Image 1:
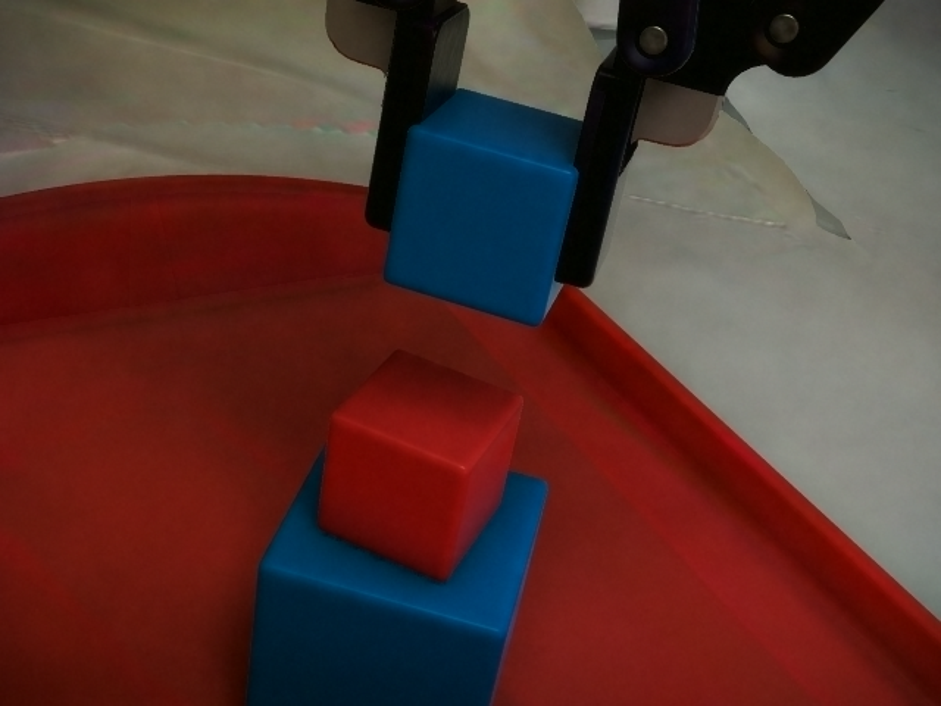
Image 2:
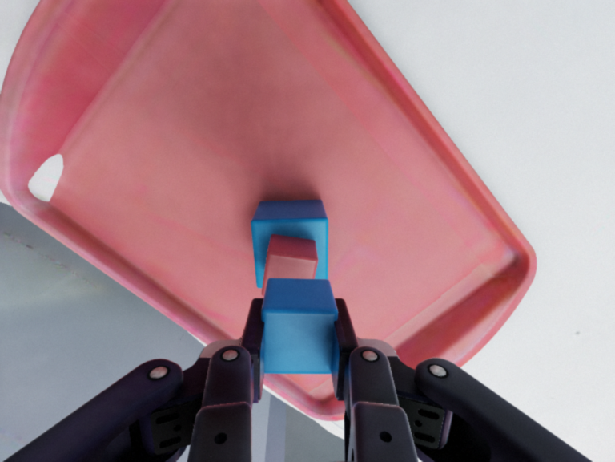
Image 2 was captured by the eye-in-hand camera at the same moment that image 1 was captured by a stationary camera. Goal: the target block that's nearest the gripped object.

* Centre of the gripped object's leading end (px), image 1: [480, 277]
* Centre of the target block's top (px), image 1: [430, 403]
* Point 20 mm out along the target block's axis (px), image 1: [445, 316]
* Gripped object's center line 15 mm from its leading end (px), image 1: [496, 201]
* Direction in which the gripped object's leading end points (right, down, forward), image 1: [-0.19, 0.87, 0.46]
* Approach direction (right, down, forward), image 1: [-0.16, 0.82, 0.54]
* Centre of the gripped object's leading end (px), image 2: [297, 305]
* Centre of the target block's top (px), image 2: [289, 278]
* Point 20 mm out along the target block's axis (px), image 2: [288, 298]
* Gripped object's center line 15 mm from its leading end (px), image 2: [298, 323]
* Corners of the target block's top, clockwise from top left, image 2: [267, 252], [318, 259], [309, 303], [260, 296]
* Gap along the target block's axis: 28.9 mm
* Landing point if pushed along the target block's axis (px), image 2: [297, 275]
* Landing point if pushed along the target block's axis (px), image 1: [456, 405]
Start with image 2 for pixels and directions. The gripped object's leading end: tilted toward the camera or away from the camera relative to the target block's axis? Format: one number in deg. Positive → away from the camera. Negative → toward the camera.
5
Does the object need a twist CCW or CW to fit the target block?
It needs a 7° twist CW.
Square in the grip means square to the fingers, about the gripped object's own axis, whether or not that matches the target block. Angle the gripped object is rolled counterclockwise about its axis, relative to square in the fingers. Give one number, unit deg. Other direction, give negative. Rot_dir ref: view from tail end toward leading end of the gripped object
-1
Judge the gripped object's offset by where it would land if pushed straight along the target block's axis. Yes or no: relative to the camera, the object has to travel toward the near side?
No
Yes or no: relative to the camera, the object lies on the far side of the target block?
No
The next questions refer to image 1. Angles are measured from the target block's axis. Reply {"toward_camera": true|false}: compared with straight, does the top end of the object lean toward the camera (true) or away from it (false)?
{"toward_camera": false}
